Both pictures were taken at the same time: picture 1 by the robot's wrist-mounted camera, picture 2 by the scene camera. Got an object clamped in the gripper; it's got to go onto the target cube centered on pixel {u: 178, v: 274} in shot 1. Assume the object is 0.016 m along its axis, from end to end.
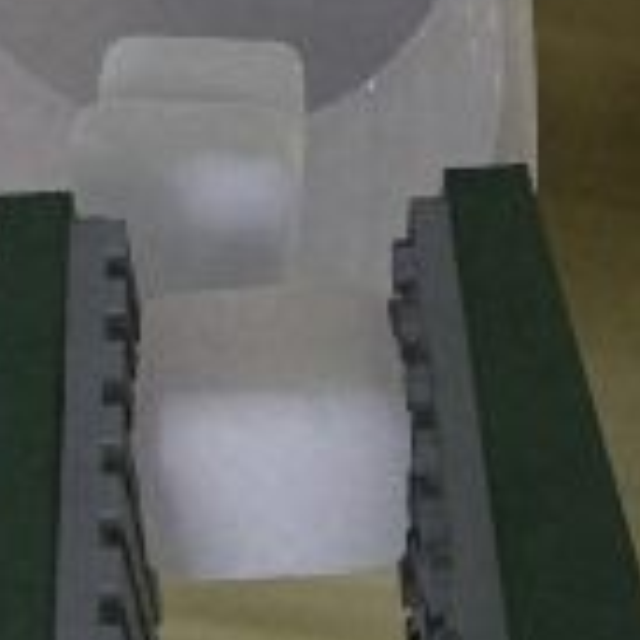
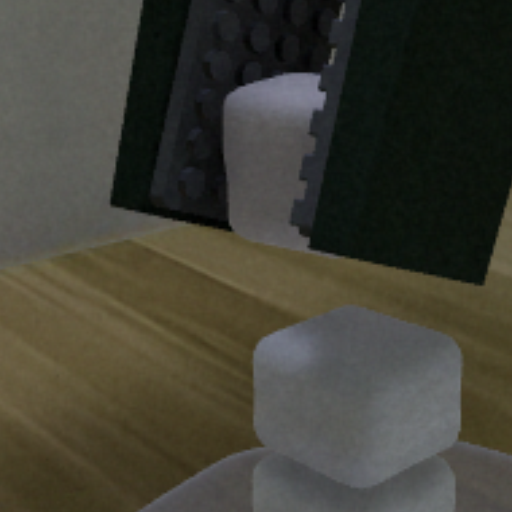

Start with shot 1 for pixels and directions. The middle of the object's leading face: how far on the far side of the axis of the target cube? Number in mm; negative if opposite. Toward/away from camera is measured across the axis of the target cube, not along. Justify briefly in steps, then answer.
Shot 1: leading end at (267, 359), target cube at (178, 274)
Shot 2: leading end at (319, 238), target cube at (355, 333)
Let g be the gap along the axis, d the offset away from shot 1's camera, and s the offset to the right in shot 1
s ≈ 6.2 mm
In shot 1 it looks 4.9 mm out along the axis: 0.48 g + 0.88 d - 0.06 s = 4.9
In shot 2 it looks 9.7 mm out along the axis: 0.92 g + 0.28 d + 0.26 s = 9.7
Solving: g = 8.4 mm, d = 1.4 mm
Final answer: 1.4
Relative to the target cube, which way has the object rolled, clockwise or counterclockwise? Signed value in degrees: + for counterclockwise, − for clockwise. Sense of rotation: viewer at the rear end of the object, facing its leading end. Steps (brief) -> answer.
Across its leading end, its midline runs from (148, 368) to (386, 350)
Matched to the target cube, that would run from (147, 355) to (386, 363)
So it's rolled about 7° counterclockwise
Final answer: 7
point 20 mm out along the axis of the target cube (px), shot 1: (161, 438)
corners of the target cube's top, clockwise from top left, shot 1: (67, 168), (293, 178), (279, 372), (72, 363)
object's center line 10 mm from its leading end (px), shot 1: (271, 444)
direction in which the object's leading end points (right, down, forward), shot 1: [-0.01, -0.56, 0.83]
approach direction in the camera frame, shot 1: [0.01, -0.57, 0.82]
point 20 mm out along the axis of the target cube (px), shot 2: (354, 141)
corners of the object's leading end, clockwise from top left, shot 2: (223, 242), (295, 211), (418, 234), (346, 269)
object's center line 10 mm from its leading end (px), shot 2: (315, 144)
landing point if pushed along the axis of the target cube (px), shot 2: (320, 313)
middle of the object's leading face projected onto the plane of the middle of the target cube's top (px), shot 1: (266, 296)
